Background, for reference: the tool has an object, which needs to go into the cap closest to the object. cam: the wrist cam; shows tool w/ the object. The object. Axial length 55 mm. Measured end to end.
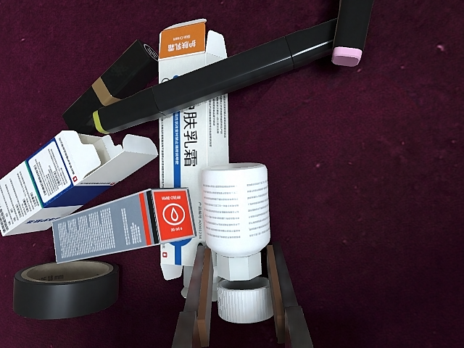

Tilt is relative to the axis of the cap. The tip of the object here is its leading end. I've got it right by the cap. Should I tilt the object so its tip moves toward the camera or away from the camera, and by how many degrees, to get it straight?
Tip toward the camera, 9°

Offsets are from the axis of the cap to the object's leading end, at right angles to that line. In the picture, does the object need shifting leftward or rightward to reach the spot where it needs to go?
It needs shifting rightward.
